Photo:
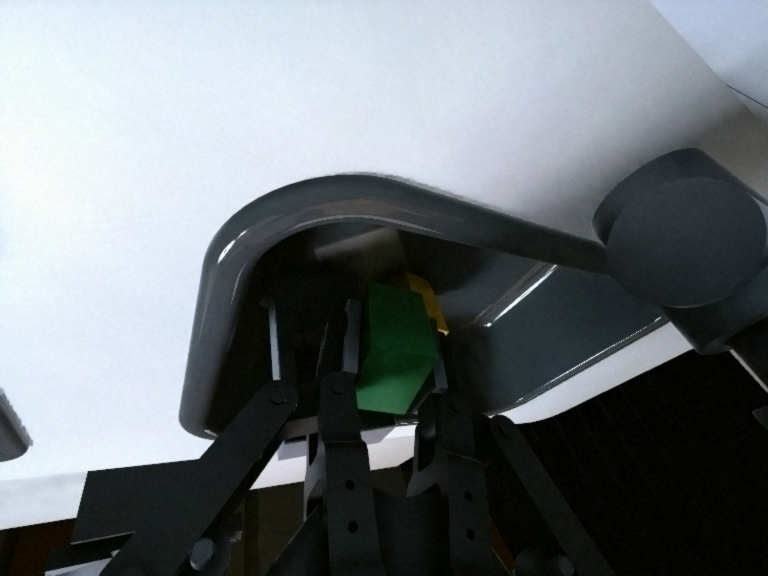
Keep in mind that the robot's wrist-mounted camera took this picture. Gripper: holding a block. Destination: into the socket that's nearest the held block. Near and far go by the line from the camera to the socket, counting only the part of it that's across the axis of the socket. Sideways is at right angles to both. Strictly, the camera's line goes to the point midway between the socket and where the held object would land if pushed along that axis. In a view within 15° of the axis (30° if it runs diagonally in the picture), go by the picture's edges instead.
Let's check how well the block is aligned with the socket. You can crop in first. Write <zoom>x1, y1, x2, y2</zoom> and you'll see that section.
<zoom>230, 260, 520, 550</zoom>
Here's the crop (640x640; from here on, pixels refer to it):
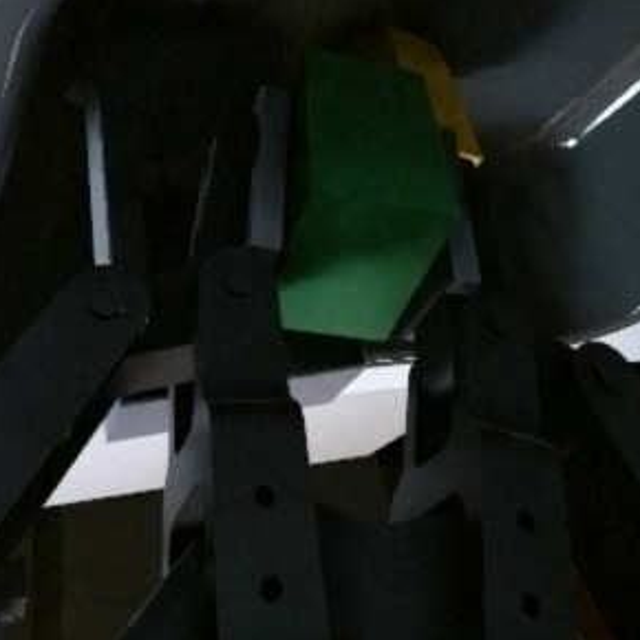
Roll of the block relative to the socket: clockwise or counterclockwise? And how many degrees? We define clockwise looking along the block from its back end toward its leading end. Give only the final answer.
clockwise, 14°
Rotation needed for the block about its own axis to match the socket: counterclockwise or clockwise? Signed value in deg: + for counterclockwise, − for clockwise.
+14
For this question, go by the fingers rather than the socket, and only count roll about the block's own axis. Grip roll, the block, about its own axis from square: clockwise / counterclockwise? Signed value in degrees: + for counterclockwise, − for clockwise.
+1
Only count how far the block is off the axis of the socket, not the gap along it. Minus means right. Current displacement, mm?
-19 mm
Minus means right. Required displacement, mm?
19 mm
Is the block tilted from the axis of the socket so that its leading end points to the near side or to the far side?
near side
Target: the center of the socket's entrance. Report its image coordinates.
(216, 243)
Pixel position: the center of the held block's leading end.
(315, 251)
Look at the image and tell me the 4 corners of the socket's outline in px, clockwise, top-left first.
(138, 162), (263, 157), (300, 330), (157, 350)
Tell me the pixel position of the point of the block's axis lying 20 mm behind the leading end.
(346, 186)
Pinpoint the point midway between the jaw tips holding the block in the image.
(344, 160)
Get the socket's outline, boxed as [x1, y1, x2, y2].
[138, 157, 300, 350]
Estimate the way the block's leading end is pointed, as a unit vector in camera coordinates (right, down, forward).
[-0.32, 0.77, 0.56]
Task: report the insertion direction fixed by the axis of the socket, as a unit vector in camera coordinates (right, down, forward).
[-0.32, 0.63, 0.71]
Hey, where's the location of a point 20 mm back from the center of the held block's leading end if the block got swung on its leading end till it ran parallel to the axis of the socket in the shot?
(346, 204)
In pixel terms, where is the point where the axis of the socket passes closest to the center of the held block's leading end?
(224, 225)
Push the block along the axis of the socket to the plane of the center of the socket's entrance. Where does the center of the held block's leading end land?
(303, 268)
